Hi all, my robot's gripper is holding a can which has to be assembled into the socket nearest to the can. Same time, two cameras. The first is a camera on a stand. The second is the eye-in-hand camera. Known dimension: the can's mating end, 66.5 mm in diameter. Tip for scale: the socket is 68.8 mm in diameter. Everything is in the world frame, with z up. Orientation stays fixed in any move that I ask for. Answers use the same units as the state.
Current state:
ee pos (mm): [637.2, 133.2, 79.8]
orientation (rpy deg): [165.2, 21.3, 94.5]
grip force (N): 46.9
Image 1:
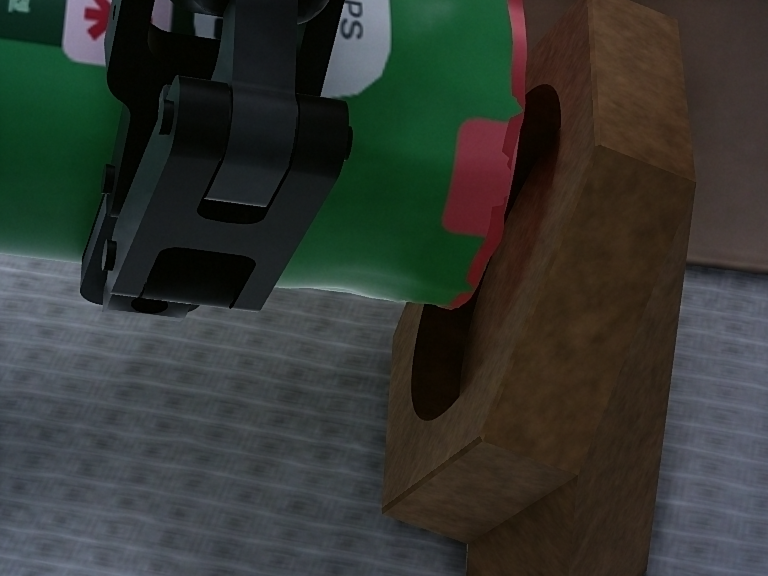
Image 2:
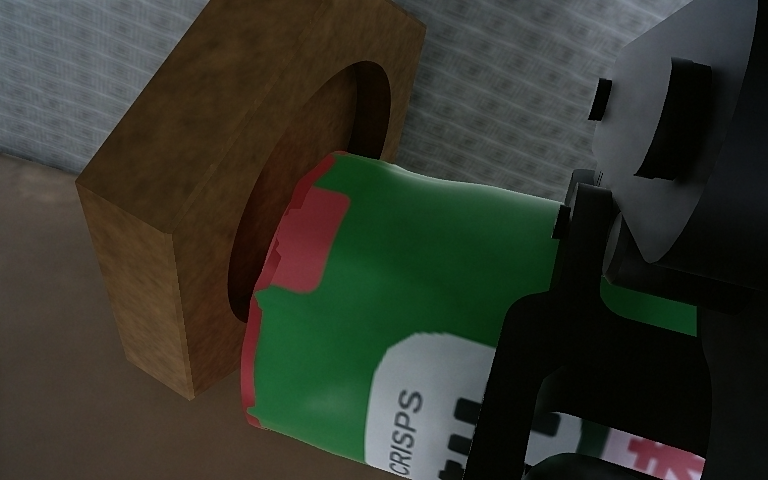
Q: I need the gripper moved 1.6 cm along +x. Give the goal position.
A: [653.2, 133.2, 79.8]
